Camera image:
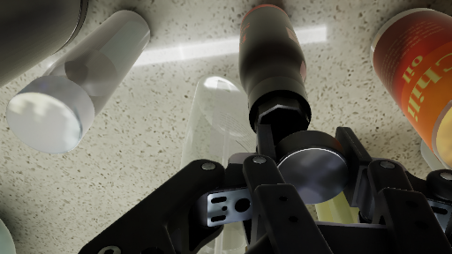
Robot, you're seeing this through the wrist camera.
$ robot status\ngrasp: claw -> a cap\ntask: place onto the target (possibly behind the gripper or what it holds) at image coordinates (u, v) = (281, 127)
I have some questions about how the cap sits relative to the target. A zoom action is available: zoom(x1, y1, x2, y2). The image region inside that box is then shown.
zoom(210, 50, 380, 220)
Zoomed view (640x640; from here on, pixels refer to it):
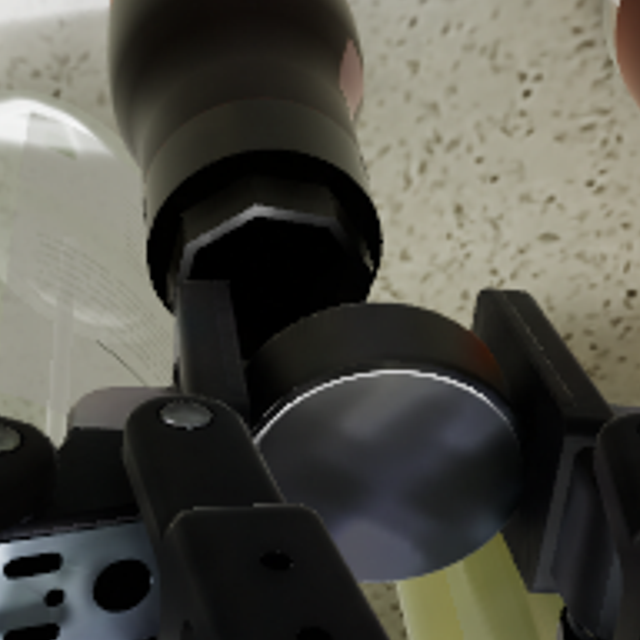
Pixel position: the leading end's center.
(365, 412)
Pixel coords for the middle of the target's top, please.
(270, 293)
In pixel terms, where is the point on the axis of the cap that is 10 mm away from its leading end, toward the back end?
(378, 466)
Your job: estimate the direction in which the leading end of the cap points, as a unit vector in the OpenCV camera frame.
[0.06, -0.53, 0.85]
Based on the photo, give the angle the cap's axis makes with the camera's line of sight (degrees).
38.2
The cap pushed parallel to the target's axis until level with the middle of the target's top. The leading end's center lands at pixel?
(340, 311)
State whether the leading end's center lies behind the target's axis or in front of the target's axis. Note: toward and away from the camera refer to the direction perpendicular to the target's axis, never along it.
Behind
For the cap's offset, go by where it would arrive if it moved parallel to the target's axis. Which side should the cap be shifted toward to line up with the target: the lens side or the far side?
the lens side
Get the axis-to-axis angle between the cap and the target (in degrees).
1.6
